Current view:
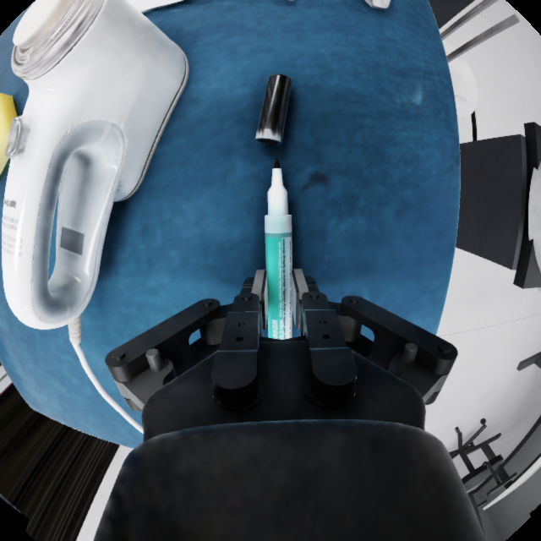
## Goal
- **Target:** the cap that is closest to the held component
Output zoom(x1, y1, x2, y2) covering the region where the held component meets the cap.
zoom(230, 120, 330, 220)
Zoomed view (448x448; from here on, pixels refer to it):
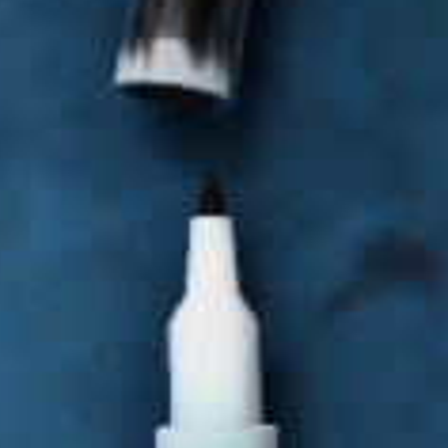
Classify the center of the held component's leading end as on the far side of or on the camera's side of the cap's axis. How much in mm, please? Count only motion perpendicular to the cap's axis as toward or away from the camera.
Can't tell exactly from this view: probably between 4.0 mm to the camera's side and 6.0 mm to the far side. I'd look again from closer, or from another side.
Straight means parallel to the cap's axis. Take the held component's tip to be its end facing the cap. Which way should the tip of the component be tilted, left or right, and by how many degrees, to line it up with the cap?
Right, 11 degrees
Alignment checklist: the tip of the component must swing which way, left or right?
right
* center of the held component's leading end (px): [209, 176]
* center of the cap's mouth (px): [173, 97]
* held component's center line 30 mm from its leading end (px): [215, 397]
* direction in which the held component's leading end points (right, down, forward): [-0.03, -0.97, -0.25]
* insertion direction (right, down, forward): [0.16, -0.94, -0.29]
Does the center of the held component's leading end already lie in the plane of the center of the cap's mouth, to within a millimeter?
no
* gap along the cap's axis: 10.1 mm
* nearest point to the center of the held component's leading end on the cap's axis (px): [160, 168]
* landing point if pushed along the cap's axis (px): [222, 105]
